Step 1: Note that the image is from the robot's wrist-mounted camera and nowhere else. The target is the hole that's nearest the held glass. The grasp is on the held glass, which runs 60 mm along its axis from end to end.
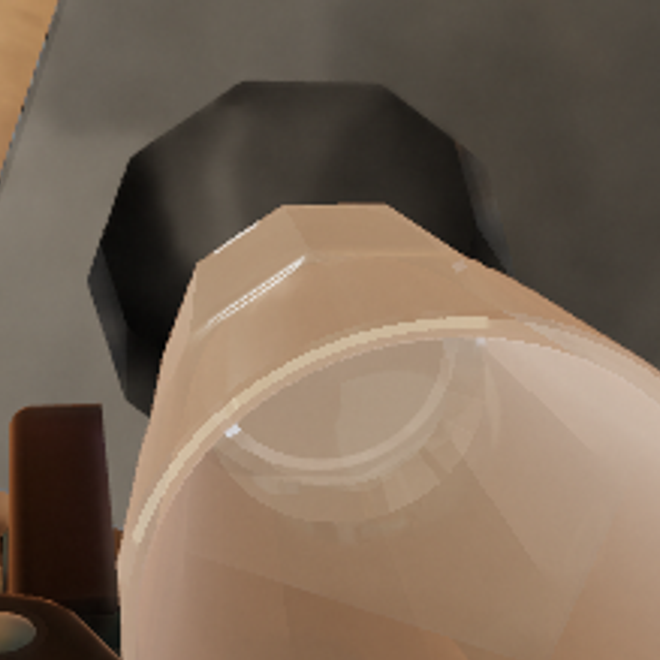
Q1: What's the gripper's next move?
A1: Tilt the held glass's back end 3° left and 5° closer to the camera, pivoting on its leading end. Move the held glass 6.6 mm closer to the camera. Then slide it straight in.

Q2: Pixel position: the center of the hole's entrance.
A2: (302, 284)

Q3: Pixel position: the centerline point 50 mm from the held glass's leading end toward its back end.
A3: (416, 565)

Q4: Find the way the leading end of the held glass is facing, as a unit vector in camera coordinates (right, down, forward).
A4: [-0.05, -0.34, 0.94]

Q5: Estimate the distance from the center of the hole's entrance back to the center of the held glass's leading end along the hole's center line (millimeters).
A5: 4.0 mm

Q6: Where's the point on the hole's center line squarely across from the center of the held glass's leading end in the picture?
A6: (305, 294)

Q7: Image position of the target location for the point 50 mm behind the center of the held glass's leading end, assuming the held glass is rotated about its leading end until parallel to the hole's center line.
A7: (378, 528)

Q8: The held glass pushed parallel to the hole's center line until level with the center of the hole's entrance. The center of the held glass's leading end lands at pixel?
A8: (321, 337)

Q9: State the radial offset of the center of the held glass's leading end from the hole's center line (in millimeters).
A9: 6.6 mm
